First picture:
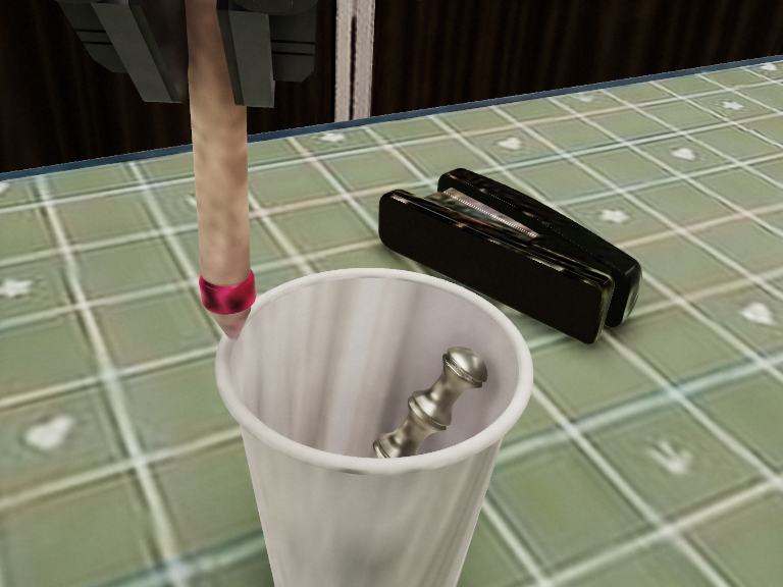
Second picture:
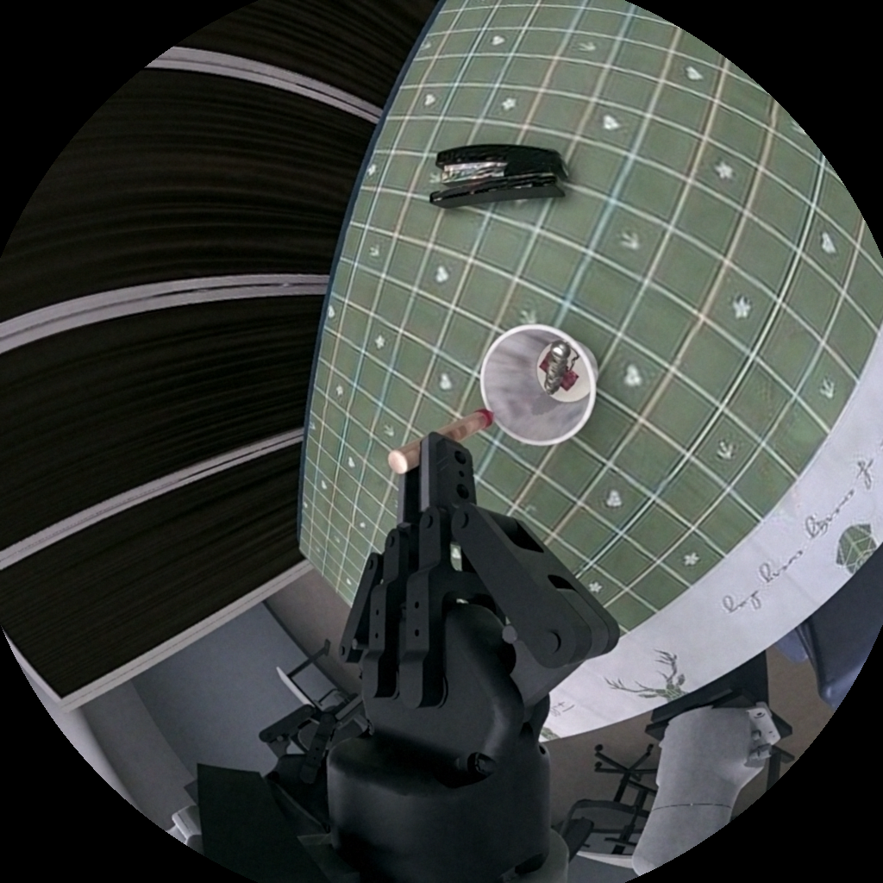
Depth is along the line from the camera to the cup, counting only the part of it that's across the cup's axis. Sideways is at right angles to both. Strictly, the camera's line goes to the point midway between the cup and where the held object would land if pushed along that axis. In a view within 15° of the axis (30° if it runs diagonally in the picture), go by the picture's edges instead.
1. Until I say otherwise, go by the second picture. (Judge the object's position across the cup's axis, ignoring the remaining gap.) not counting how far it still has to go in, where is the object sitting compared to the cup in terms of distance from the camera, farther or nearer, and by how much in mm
farther, 32.8 mm
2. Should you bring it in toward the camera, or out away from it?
In toward the camera
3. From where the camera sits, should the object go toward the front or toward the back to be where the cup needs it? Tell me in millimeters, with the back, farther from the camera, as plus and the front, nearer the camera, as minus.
-32.8 mm
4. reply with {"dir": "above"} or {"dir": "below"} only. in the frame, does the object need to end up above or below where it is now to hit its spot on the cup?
{"dir": "above"}
